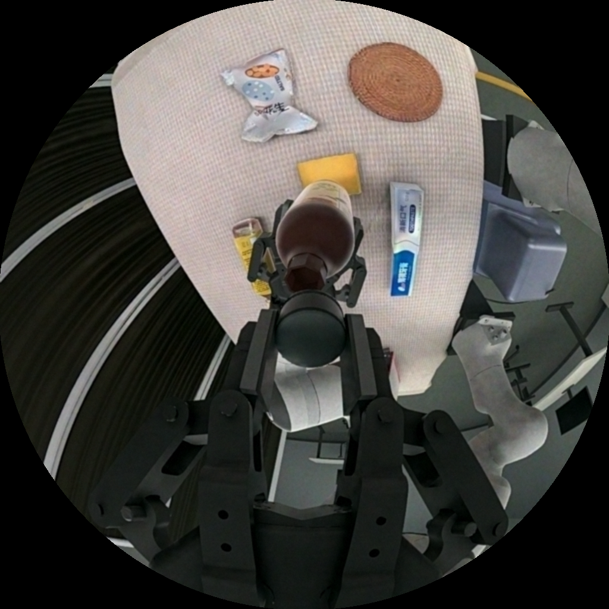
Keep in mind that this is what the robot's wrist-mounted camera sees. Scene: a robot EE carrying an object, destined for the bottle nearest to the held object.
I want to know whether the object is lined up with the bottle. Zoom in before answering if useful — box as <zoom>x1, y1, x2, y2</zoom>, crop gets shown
<zoom>270, 210, 430, 370</zoom>
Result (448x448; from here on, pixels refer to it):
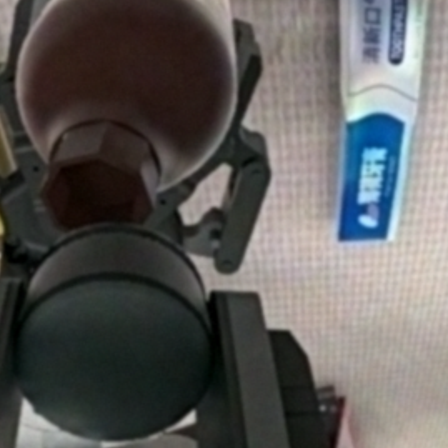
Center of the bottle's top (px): (95, 201)
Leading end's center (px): (115, 307)
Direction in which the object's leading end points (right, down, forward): [0.05, -0.43, 0.90]
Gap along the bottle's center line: 29.8 mm
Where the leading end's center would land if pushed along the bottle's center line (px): (132, 198)
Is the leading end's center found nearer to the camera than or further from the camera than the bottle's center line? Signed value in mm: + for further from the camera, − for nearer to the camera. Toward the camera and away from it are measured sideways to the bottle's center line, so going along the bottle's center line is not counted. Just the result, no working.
-2.5
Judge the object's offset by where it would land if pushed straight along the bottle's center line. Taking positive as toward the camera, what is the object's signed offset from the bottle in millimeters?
+2.5 mm
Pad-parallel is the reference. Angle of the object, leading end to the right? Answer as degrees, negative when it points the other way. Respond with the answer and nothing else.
1
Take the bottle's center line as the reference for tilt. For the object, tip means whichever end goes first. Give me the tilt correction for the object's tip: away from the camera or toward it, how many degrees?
Toward the camera, 18°
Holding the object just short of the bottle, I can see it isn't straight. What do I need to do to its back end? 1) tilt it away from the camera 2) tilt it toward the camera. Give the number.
1
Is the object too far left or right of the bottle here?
right
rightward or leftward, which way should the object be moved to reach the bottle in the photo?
leftward
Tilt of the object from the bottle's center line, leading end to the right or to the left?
Left
